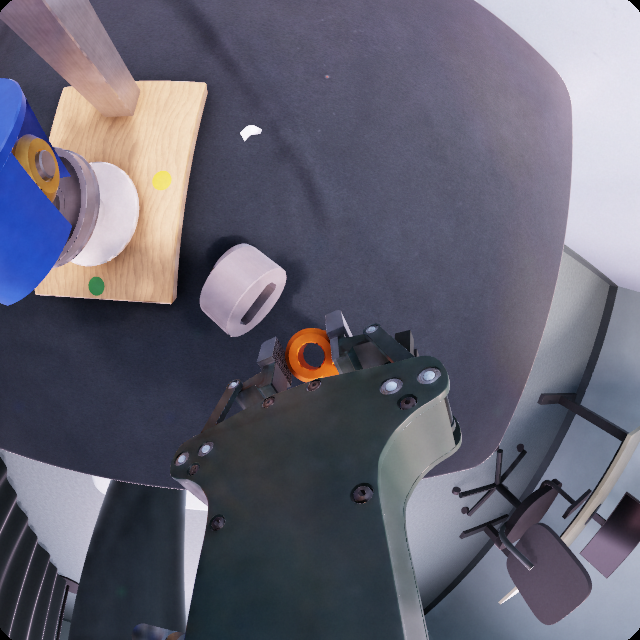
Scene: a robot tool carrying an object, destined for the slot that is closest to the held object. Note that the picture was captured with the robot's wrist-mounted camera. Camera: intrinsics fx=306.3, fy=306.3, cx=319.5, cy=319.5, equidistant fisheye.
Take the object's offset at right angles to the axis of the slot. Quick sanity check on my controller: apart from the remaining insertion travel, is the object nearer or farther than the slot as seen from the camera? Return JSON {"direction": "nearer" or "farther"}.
{"direction": "nearer"}
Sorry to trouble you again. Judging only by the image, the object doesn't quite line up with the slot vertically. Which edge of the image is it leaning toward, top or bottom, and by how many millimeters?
Bottom, 2.2 mm
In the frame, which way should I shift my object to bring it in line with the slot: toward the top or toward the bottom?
top
